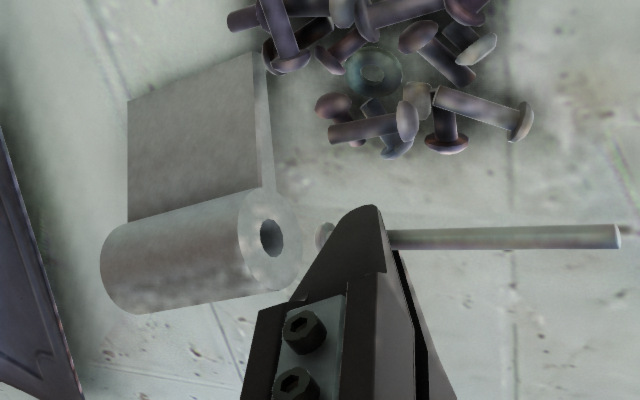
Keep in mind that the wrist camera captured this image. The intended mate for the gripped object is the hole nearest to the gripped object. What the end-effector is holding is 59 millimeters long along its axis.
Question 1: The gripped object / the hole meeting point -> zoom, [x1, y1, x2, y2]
[180, 90, 490, 400]
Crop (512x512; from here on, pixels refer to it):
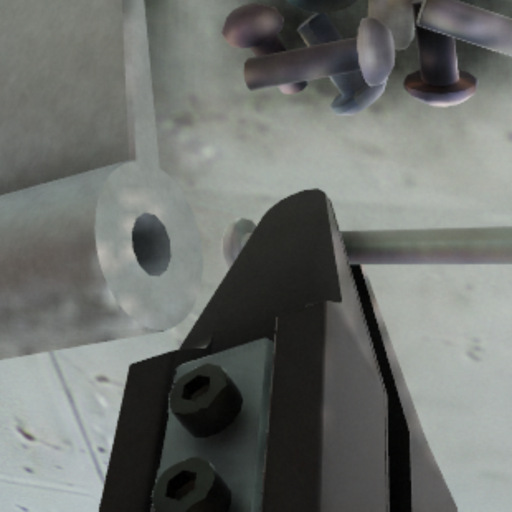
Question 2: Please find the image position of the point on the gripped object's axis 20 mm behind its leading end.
(364, 244)
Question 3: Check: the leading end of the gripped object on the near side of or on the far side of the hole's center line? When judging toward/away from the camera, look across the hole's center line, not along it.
near side
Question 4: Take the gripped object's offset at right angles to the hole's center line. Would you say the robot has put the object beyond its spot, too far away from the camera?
No
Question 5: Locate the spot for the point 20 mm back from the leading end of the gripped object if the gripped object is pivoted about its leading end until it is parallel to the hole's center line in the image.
(377, 215)
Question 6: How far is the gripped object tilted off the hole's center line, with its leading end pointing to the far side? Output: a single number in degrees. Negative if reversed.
10.2
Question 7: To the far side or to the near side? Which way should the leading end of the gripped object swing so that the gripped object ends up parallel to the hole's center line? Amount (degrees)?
10.2° to the near side
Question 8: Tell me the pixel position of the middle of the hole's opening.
(151, 244)
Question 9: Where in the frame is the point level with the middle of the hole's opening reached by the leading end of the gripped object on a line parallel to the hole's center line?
(142, 265)
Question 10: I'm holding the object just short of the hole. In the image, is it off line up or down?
down
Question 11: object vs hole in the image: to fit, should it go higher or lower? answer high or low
high
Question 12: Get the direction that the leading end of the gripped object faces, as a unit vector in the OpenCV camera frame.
[-0.73, 0.05, 0.68]
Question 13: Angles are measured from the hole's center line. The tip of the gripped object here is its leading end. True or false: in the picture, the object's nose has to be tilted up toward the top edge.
False
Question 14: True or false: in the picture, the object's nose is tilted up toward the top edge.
True
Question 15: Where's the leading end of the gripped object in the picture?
(231, 246)
